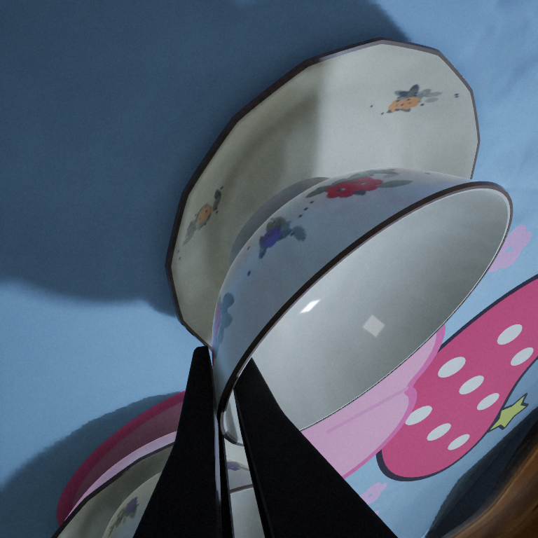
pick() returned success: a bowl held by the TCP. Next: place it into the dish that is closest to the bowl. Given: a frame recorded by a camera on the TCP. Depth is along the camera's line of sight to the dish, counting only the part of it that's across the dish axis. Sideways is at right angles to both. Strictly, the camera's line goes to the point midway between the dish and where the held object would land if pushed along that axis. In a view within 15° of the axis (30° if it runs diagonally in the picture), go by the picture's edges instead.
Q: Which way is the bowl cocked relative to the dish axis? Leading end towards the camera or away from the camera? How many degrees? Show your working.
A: If it were straight, the bowl would be seen about 49° from end-on
It's seen about 60° from end-on
Its back end leans 60 - 49 = 11° away from the camera, so its leading end points towards the camera
Answer: towards, 11°

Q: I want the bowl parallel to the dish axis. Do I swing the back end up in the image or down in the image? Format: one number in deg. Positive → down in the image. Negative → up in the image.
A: -2

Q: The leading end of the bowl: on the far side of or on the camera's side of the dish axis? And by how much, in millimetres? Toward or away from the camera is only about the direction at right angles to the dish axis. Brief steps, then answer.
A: Leading end at (289, 234), dish at (339, 226)
Gap along the axis ≈ 7.2 mm
Pushed straight in, it lands at (276, 220)
Its miss has a component of 48.4 px towards the camera
Scale that way ≈ 2.16 px/mm
Offset = 48.4 / 2.16 = 22.4 mm
Answer: camera's side, 22.4 mm
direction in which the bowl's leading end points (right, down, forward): [-0.56, -0.67, 0.48]
